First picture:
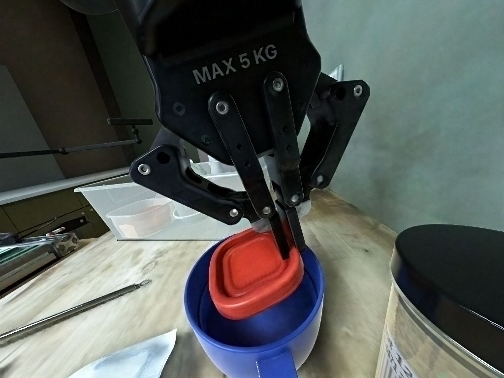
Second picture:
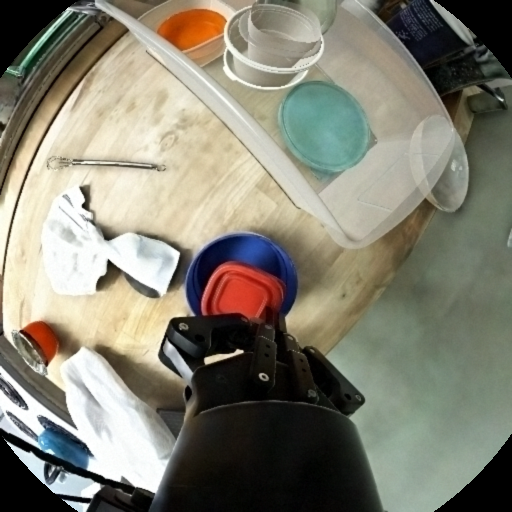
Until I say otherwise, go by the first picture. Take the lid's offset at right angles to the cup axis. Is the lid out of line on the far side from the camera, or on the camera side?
On the camera side, 4.2 mm.
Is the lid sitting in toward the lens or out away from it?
in
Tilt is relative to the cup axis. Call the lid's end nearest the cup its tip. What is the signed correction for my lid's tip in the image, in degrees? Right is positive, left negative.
-12°
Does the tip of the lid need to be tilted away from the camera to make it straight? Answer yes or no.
no
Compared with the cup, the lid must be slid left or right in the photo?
Left
